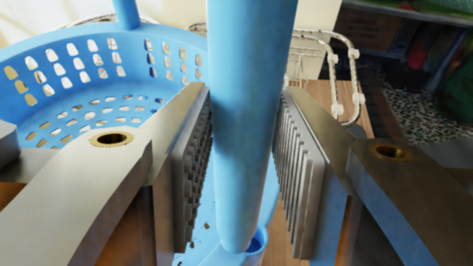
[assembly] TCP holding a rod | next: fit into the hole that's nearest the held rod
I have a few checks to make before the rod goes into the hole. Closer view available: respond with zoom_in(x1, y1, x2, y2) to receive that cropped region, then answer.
zoom_in(190, 166, 290, 266)
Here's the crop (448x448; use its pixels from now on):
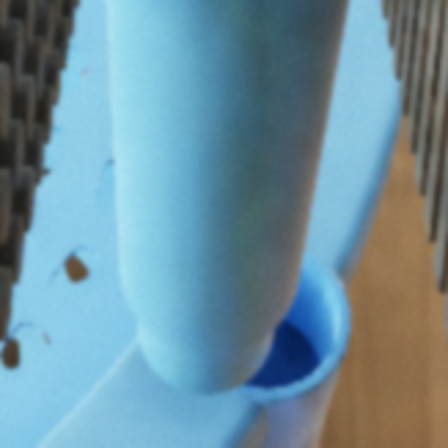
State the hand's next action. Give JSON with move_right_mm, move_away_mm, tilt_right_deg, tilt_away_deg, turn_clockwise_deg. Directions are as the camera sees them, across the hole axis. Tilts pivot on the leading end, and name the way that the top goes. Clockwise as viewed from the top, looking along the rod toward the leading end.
{"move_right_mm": 7.8, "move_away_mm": 6.0, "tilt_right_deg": -1, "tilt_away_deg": -3, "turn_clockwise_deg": 0}
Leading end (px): [205, 328]
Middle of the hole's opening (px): [266, 314]
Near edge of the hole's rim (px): [261, 388]
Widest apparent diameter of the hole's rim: 146 px
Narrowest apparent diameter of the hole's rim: 140 px
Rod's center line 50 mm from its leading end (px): [218, 131]
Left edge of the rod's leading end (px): [138, 321]
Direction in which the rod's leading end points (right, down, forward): [-0.03, 0.65, 0.76]
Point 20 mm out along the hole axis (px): [274, 256]
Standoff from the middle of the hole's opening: 9.4 mm
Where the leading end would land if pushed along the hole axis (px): [204, 353]
